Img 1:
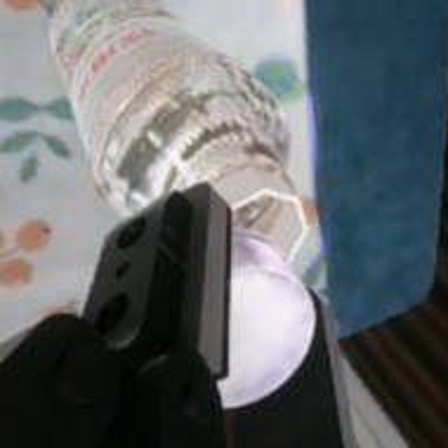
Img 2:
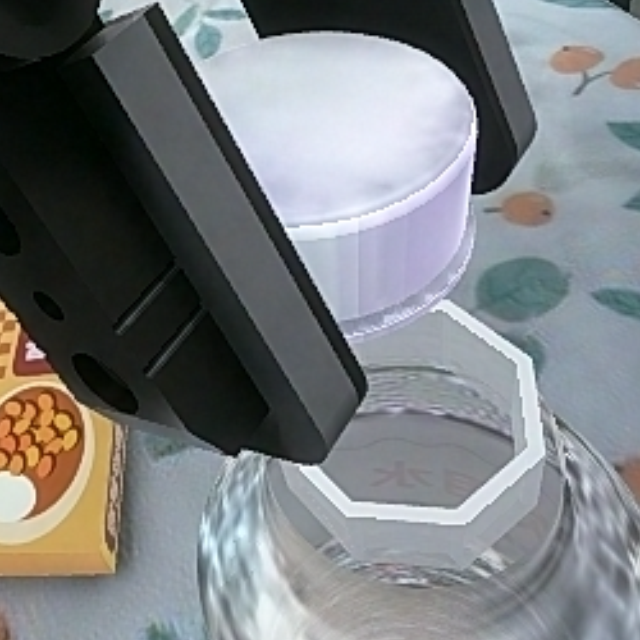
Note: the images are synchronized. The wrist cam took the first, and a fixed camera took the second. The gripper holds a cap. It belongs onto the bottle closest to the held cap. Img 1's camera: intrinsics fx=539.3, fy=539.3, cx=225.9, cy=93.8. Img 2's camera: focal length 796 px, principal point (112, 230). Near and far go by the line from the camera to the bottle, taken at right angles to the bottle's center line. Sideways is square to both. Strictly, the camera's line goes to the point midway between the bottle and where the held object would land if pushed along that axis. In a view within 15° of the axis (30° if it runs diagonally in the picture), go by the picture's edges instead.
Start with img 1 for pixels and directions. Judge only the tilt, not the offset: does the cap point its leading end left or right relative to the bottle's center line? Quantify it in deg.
0°
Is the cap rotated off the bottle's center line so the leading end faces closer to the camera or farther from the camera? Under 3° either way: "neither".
farther
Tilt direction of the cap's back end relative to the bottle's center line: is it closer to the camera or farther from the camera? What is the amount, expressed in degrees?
closer, 6°
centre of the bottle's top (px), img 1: (259, 237)
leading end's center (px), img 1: (219, 296)
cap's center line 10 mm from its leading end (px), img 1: (235, 329)
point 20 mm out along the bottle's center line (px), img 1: (301, 295)
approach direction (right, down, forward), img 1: [-0.36, -0.34, 0.87]
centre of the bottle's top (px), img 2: (400, 399)
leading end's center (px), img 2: (302, 227)
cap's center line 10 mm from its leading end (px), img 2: (295, 148)
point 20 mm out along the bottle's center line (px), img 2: (389, 271)
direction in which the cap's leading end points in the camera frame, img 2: [0.22, 0.73, 0.65]
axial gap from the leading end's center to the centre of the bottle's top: 12.3 mm
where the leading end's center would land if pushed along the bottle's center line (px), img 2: (316, 301)
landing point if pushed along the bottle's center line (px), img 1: (200, 260)
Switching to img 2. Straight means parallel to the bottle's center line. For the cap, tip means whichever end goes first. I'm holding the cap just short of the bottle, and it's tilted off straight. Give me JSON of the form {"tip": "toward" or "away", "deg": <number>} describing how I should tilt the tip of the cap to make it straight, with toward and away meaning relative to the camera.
{"tip": "away", "deg": 5}
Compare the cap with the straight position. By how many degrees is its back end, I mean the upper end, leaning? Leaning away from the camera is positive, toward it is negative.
+5°
